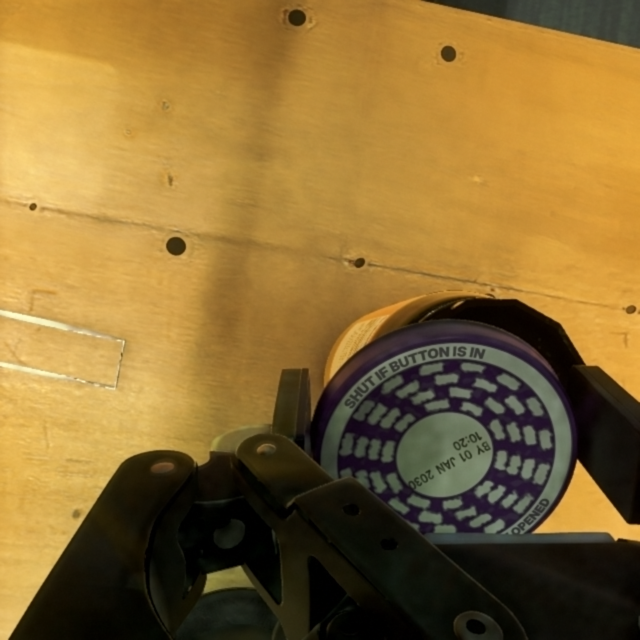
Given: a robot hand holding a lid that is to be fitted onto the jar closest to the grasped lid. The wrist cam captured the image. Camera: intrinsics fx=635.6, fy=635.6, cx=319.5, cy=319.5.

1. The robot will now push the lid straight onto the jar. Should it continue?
Not yet. Swing the lid's tail end 24° toward the top of the picture, pivoting on its leading end. Shift the lid 15 mm toward the top of the picture and 21 mm to the far side. Then guide it straight on.
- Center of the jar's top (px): [496, 397]
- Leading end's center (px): [439, 441]
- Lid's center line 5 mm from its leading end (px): [443, 451]
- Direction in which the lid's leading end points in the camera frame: [-0.02, -0.33, 0.94]
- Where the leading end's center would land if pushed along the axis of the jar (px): [416, 432]
